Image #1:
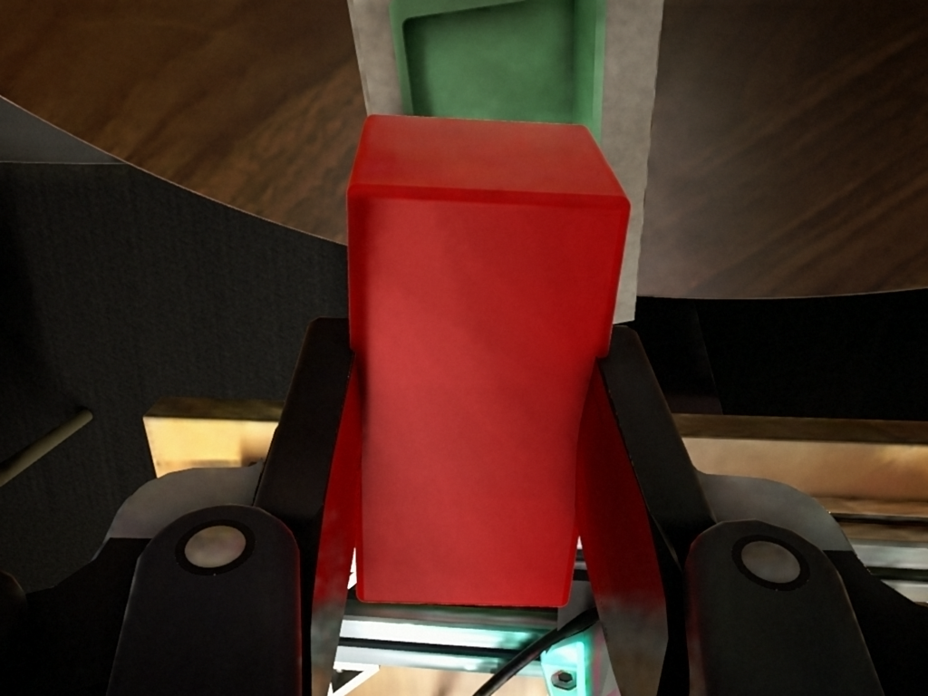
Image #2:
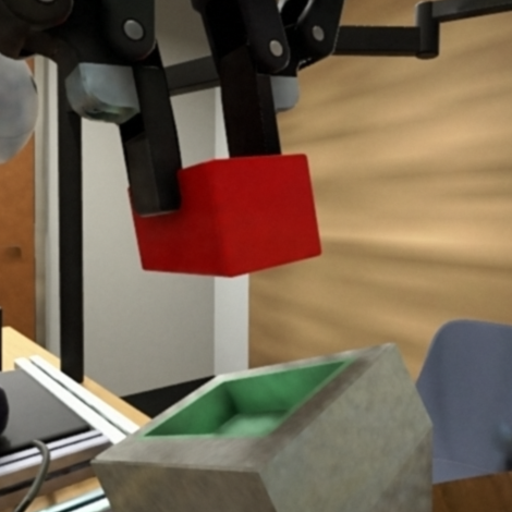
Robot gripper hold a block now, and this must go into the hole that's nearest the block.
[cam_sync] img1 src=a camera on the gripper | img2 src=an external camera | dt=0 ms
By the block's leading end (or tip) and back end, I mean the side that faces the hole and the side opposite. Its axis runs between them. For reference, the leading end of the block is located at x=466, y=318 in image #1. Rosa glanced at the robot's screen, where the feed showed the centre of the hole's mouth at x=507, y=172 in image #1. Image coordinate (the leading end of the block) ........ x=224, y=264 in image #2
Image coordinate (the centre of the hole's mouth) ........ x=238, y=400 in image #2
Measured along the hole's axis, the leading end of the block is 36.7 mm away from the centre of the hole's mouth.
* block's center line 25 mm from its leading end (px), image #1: x=471, y=415
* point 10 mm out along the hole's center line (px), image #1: x=520, y=203
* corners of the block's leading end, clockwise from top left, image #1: x=365, y=111, x=590, y=121, x=545, y=478, x=369, y=473
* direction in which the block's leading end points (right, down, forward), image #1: [-0.02, -0.51, 0.86]
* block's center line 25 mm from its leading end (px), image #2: x=211, y=182
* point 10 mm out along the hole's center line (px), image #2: x=223, y=368
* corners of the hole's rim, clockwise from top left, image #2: x=142, y=436, x=222, y=381, x=346, y=360, x=263, y=432
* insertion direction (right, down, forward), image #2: [0.41, 0.91, 0.02]
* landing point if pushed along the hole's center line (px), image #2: x=275, y=374
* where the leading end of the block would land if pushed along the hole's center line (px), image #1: x=428, y=183
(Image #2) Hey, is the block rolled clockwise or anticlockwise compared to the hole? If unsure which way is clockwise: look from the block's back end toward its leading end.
clockwise
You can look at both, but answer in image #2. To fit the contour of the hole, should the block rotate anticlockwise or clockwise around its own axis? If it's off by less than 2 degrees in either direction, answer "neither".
anticlockwise
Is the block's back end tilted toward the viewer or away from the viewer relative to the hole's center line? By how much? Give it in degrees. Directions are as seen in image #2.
toward, 8 degrees
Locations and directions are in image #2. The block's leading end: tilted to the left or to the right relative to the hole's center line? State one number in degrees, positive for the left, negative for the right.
15
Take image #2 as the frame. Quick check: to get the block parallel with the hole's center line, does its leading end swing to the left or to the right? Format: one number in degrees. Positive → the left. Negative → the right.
-15
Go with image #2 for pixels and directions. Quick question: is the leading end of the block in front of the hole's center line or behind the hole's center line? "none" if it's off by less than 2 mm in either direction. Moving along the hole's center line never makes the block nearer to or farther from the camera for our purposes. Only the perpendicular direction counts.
behind
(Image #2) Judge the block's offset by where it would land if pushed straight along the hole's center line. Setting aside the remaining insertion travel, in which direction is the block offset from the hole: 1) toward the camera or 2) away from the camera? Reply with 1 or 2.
2
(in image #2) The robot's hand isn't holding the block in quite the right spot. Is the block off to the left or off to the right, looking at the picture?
It's off to the right.
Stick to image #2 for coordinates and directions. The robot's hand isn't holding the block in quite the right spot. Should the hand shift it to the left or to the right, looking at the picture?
It should shift it to the left.
